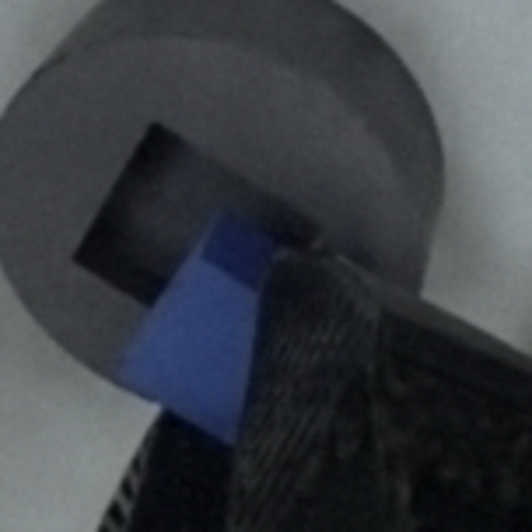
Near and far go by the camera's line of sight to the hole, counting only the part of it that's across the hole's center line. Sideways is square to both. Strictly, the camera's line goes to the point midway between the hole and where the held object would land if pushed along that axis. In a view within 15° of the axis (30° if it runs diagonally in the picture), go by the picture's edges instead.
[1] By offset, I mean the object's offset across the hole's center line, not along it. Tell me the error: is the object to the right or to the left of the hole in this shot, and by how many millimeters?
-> To the right, 11.1 millimeters

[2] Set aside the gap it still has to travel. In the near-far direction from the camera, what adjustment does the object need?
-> Move it nearer the camera.

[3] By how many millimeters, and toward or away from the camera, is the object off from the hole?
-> 3.7 mm away from the camera.

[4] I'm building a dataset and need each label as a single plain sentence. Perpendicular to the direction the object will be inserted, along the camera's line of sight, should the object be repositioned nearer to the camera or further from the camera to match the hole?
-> It should be repositioned nearer to the camera.
